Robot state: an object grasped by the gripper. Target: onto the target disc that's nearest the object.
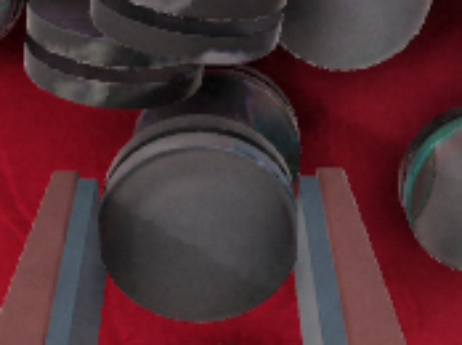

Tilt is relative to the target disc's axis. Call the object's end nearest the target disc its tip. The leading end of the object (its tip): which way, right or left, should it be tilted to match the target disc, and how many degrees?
Right, 4°

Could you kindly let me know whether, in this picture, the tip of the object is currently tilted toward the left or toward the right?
The tip is tilted toward the left.

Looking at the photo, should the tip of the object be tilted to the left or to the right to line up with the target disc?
To the right.

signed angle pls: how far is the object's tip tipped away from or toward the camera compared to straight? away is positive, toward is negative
-6°

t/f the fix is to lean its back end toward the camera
true

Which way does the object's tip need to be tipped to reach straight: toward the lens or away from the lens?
Away from the lens, by 6°.

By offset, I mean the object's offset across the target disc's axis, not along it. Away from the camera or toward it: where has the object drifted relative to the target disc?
Away from it

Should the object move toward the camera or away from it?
toward

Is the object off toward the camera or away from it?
away

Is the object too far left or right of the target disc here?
left

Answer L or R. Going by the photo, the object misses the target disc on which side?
L

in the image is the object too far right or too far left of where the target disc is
too far left
